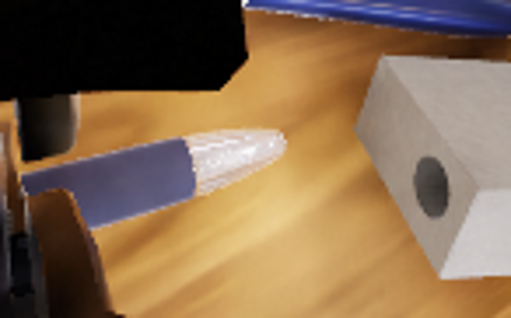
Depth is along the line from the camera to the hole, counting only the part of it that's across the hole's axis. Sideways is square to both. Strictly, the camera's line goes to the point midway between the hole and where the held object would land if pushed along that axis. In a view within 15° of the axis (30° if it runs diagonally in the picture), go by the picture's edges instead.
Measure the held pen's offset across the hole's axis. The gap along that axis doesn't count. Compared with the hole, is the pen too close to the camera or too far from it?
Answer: Too close
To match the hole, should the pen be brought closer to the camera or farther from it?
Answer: Farther
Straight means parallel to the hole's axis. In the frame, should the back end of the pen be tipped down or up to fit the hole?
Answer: up
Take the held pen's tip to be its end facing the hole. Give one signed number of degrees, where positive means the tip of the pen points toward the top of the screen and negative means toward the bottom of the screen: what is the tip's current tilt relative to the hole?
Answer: 13.5
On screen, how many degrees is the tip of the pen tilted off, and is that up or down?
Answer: 13.5°, up
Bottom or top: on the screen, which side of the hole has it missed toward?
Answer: top
